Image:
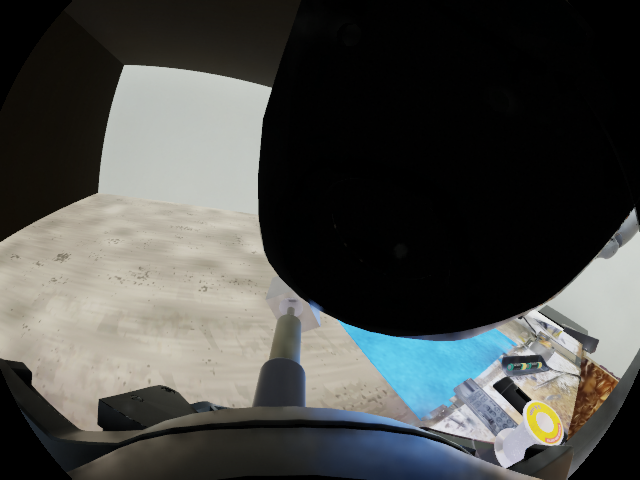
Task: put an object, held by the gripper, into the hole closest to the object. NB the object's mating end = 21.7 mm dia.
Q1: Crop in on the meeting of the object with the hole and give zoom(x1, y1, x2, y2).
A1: zoom(260, 280, 360, 380)
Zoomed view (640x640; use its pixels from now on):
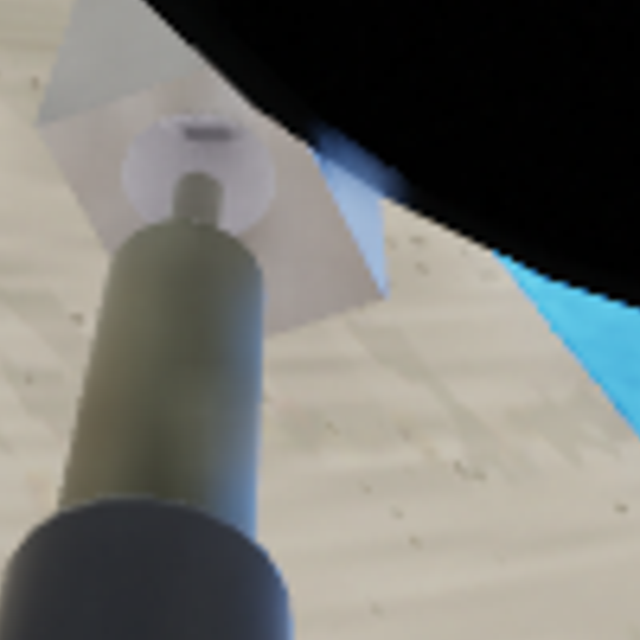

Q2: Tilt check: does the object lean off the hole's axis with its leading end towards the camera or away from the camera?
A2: away

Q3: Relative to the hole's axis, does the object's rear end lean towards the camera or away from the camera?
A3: towards
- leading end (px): (198, 193)
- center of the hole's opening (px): (198, 178)
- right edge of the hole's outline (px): (275, 188)
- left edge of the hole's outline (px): (122, 168)
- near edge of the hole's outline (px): (206, 113)
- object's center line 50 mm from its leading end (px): (173, 386)
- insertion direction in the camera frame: [-0.04, -0.28, 0.96]
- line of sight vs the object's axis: 29°
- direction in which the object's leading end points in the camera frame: [-0.05, -0.21, 0.98]
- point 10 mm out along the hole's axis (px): (194, 214)
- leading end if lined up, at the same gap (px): (197, 191)
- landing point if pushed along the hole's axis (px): (199, 180)
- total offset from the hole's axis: 0.3 mm
